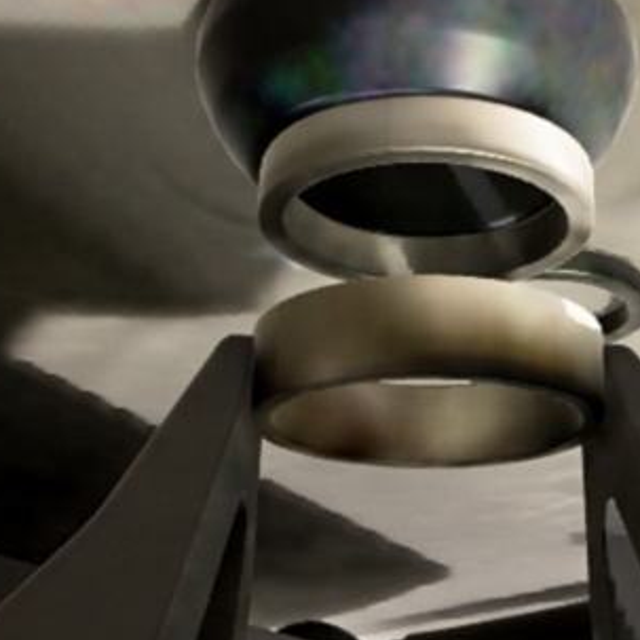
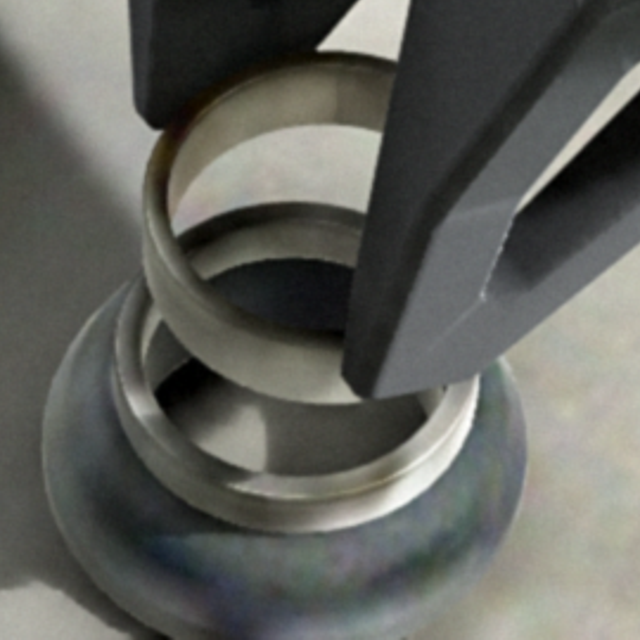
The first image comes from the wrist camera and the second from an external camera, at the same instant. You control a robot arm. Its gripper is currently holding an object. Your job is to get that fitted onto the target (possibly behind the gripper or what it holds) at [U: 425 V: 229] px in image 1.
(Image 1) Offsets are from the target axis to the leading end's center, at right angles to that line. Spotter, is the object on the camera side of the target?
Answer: Yes
